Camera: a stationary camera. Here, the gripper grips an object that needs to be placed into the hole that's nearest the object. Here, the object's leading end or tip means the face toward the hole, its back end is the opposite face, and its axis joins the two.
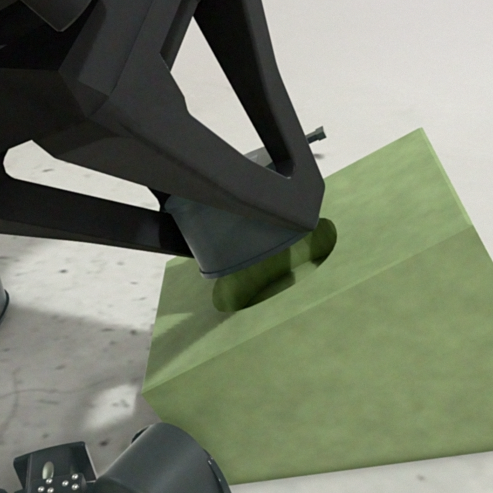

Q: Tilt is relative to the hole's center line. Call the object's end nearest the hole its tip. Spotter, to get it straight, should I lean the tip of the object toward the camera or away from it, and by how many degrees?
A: Away from the camera, 7°

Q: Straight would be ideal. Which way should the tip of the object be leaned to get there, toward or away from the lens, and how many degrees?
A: Away from the lens, 7°

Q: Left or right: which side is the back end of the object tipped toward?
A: Right

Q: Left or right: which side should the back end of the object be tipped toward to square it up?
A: Left

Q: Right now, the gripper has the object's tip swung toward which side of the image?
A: Left
